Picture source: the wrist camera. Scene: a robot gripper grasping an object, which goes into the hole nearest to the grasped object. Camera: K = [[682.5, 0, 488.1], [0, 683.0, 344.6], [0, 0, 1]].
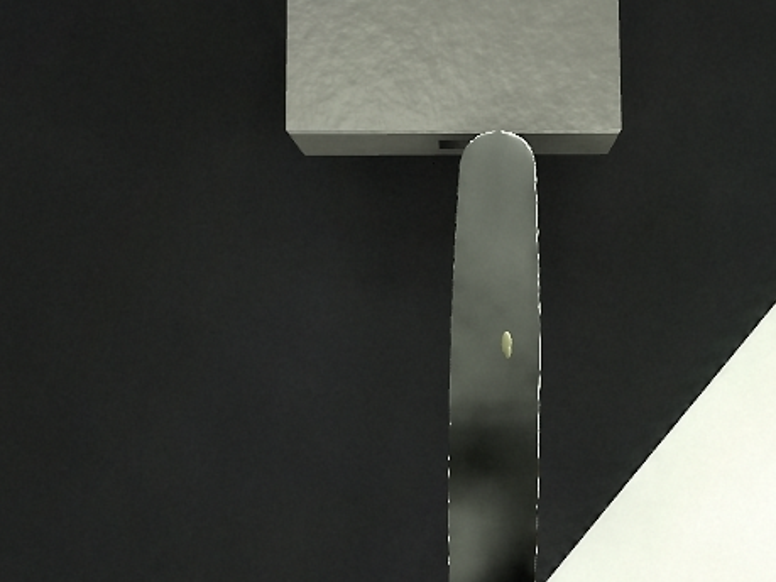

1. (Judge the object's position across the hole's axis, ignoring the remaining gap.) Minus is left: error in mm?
2.9 mm
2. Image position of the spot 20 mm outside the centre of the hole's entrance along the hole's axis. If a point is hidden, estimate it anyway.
(482, 257)
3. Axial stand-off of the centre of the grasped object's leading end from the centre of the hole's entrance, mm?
1.2 mm
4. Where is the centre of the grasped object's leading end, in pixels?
(498, 134)
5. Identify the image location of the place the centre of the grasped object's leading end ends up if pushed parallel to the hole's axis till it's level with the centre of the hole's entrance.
(498, 127)
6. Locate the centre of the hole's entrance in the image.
(481, 144)
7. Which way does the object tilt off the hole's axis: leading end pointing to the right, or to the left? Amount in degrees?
Right, 1°
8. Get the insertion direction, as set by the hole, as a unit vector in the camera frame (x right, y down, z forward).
[-0.01, -1.00, 0.06]
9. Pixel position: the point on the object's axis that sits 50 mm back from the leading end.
(496, 438)
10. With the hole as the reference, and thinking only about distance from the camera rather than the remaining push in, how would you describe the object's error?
Closer to the camera than the target
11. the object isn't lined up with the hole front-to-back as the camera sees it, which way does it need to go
back, away from the camera
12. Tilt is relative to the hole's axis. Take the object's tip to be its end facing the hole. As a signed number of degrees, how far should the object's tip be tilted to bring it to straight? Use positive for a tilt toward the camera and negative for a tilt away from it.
-6°
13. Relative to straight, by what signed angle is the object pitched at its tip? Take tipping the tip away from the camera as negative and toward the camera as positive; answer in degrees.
+6°
